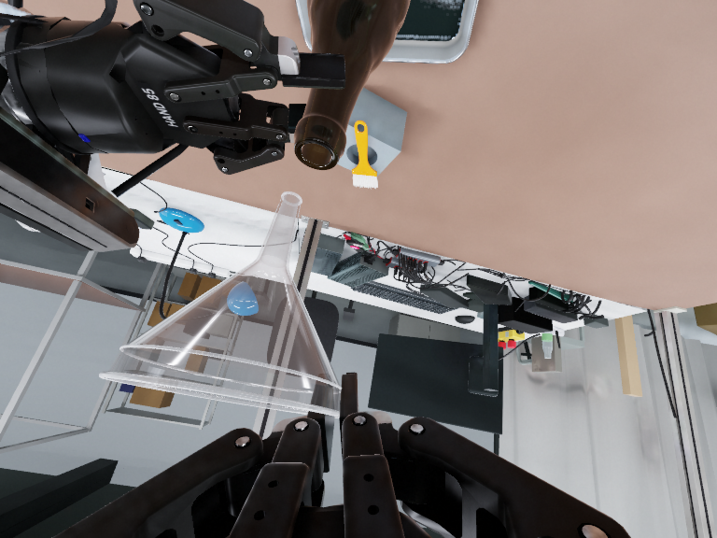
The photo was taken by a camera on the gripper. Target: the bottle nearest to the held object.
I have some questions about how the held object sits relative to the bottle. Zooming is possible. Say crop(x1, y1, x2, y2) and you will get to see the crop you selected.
crop(200, 100, 390, 290)
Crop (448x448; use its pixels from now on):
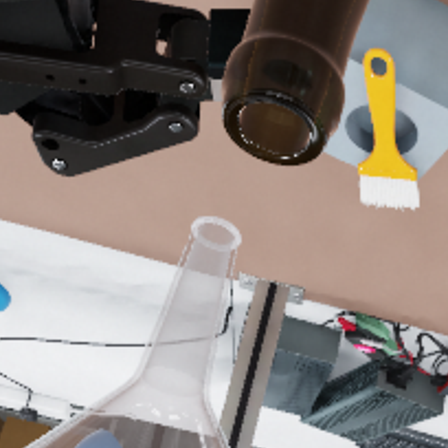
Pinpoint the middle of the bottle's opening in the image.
(273, 131)
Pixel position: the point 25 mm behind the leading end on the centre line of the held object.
(191, 315)
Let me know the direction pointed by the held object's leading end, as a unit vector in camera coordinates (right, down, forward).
[0.15, -0.89, 0.44]
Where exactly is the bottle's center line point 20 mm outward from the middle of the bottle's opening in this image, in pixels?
(256, 193)
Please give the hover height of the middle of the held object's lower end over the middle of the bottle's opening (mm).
34
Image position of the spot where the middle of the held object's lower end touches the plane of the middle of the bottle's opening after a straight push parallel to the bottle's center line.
(249, 122)
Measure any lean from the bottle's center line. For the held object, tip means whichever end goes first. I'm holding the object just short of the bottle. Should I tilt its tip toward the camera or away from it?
Toward the camera.
